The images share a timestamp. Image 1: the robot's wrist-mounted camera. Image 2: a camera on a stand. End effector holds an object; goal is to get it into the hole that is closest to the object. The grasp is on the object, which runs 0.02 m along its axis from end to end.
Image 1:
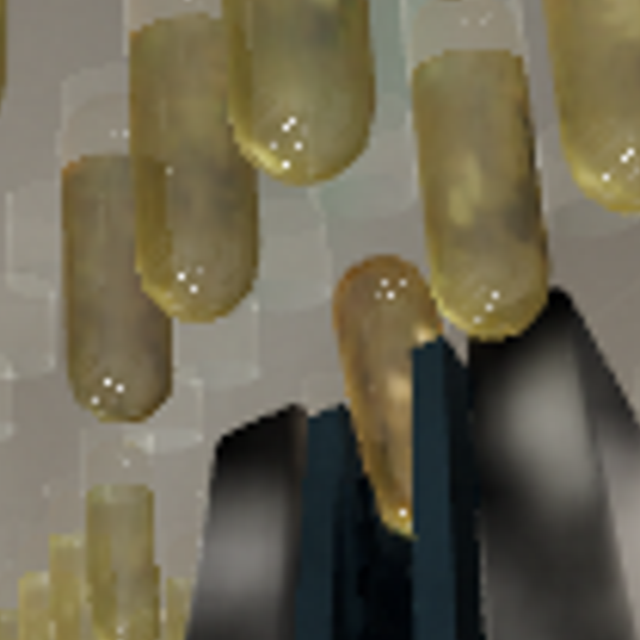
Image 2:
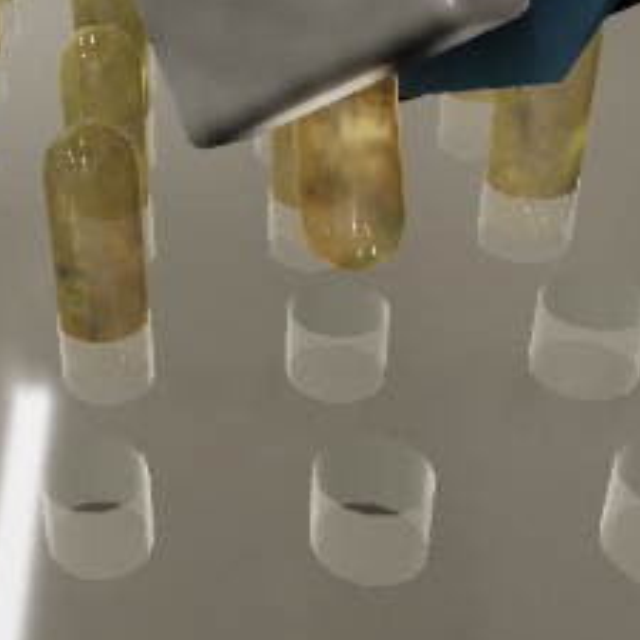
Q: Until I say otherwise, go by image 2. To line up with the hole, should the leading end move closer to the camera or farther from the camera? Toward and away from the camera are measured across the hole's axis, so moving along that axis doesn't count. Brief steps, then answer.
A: Image 2: leading end at (356, 270), hole at (337, 307)
Image 1: leading end at (374, 270), hole at (365, 197)
Let g be the gap along the axis, d the offset away from image 2's camera, and s the offset to the right in image 2
s ≈ 1.0 mm
In image 2 it looks 2.4 mm out along the axis: 0.81 g + 0.59 d = 2.4
In image 1 it looks 4.3 mm out along the axis: 0.91 g - 0.35 d + 0.21 s = 4.3
Solving: g = 4.0 mm, d = -1.4 mm
Answer: farther
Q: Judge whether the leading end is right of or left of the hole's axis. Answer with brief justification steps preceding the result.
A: Leading end at (356, 270), hole at (337, 307)
Gap along the axis ≈ 3.9 mm
Pushed straight in, it lands at (353, 321)
Its miss has a component of 16.6 px right
Scale that way ≈ 16.29 px/mm
Offset = 16.6 / 16.29 = 1.0 mm
Answer: right
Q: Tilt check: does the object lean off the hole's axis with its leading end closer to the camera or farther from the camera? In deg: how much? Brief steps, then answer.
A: If it were straight, the object would be seen about 56° from end-on
It's seen about 78° from end-on
Its tail end leans 78 - 56 = 22° farther from the camera, so its leading end points closer to the camera
Answer: closer, 22°
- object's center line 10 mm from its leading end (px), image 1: (403, 395)
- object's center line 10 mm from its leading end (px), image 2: (344, 111)
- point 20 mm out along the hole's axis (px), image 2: (350, 22)
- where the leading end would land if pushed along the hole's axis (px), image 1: (369, 209)
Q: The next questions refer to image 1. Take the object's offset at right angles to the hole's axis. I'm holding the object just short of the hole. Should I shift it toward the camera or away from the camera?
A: I should shift it toward the camera.
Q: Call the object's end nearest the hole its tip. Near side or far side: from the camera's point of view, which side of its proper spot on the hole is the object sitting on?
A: Far side
